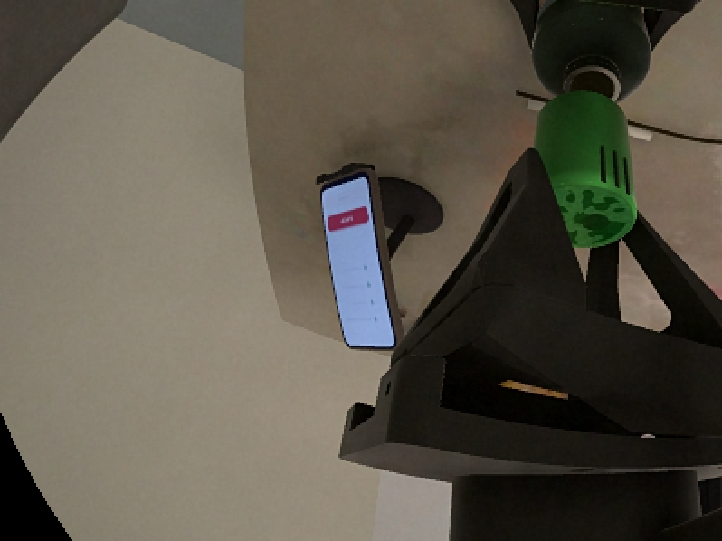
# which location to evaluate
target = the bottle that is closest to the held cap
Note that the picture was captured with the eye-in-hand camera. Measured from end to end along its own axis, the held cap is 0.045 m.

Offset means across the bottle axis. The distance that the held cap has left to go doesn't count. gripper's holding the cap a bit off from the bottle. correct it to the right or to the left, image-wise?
to the right
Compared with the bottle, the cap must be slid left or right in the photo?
Right
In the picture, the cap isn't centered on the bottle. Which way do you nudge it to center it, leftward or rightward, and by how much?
Rightward, 4.5 mm
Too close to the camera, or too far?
Too close.
